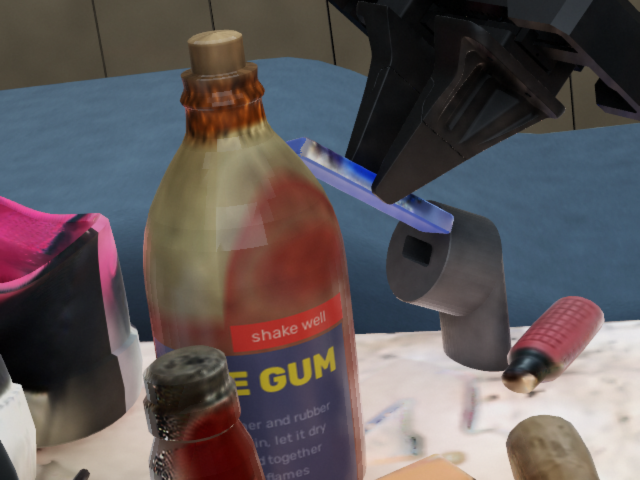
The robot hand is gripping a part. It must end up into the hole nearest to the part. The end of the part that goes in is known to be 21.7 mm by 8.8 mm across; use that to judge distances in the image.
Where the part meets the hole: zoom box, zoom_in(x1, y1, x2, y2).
zoom_in(240, 90, 500, 350)
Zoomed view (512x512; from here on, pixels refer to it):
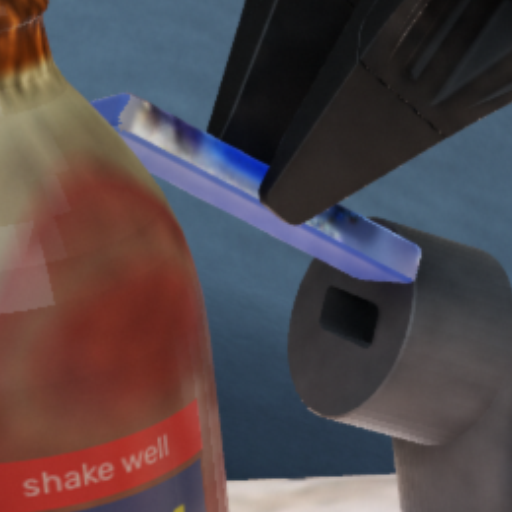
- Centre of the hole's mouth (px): (348, 316)
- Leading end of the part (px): (392, 265)
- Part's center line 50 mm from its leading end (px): (216, 172)
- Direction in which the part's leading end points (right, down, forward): [0.76, 0.37, 0.53]
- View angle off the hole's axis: 55.2°
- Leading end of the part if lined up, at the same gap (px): (341, 314)
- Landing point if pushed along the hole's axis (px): (400, 267)

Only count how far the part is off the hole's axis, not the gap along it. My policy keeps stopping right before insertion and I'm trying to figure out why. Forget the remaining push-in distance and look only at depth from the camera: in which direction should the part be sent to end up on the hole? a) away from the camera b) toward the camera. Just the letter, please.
a

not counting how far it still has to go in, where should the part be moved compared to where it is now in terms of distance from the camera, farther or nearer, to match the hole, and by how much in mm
farther, 13 mm

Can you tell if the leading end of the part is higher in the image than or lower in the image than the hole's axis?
Higher

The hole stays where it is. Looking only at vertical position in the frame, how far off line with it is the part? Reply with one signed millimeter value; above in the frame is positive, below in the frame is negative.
+13 mm

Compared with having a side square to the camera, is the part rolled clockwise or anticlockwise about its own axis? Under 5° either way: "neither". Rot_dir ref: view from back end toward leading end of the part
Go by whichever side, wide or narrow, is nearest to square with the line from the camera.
Anticlockwise

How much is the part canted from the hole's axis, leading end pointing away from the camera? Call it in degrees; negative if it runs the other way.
+0.9

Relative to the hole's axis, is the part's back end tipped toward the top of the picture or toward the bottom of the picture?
Up

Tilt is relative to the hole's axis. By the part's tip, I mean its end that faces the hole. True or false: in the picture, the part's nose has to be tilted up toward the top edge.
True

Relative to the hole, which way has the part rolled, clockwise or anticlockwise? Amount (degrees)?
Anticlockwise, 11.1°

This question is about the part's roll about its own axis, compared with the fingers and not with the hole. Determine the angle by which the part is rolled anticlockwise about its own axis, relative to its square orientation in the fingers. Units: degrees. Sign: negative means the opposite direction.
+10.8
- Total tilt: 8.7°
